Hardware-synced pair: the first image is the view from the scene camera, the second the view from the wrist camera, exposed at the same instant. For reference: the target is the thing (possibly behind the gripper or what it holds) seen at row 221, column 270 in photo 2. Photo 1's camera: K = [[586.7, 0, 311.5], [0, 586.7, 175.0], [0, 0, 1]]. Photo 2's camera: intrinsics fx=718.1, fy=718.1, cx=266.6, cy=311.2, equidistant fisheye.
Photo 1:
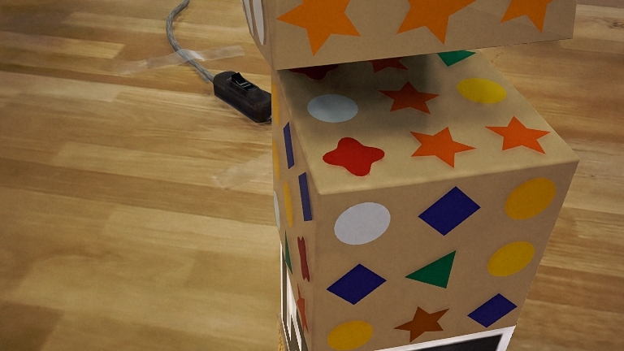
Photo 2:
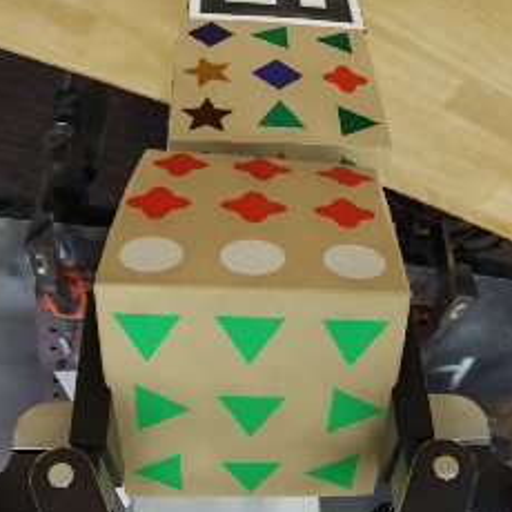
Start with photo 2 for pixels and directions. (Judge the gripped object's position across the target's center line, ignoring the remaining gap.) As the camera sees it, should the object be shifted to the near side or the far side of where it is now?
the far side
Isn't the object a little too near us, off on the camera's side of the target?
Yes
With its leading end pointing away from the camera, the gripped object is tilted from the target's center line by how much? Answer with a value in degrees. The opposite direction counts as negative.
19
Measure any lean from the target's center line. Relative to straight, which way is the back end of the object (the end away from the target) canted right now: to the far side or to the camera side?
Camera side
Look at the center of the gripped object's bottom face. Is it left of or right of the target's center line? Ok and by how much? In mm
6.2 mm left
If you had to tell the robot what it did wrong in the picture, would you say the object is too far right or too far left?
I'd say it's too far left.
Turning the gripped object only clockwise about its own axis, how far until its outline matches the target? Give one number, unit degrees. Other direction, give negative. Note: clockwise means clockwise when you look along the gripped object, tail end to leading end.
-1
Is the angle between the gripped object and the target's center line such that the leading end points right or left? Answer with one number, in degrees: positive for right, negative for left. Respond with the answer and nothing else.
-1
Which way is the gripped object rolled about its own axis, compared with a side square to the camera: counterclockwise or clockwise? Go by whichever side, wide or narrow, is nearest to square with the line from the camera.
Clockwise
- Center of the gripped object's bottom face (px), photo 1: (384, 36)
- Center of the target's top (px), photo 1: (408, 98)
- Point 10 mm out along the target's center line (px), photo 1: (414, 59)
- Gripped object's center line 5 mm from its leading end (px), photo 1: (384, 12)
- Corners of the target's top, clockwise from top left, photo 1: (268, 51), (469, 34), (586, 157), (318, 192)
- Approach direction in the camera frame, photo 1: [-0.03, 0.77, 0.64]
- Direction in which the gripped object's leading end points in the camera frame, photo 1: [0.07, 0.93, 0.36]
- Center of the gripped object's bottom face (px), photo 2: (248, 256)
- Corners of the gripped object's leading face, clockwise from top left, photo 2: (140, 148), (376, 166), (339, 347), (138, 335)
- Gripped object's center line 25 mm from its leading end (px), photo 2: (250, 313)
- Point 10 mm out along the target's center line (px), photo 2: (272, 249)
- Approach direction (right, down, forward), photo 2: [-0.04, -0.82, 0.57]
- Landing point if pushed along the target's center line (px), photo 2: (247, 213)
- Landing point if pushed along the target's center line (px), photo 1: (378, 94)
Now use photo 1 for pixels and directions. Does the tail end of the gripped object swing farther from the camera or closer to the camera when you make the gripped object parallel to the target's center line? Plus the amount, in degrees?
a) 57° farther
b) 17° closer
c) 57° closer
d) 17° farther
b
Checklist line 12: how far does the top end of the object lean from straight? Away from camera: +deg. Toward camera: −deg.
17°
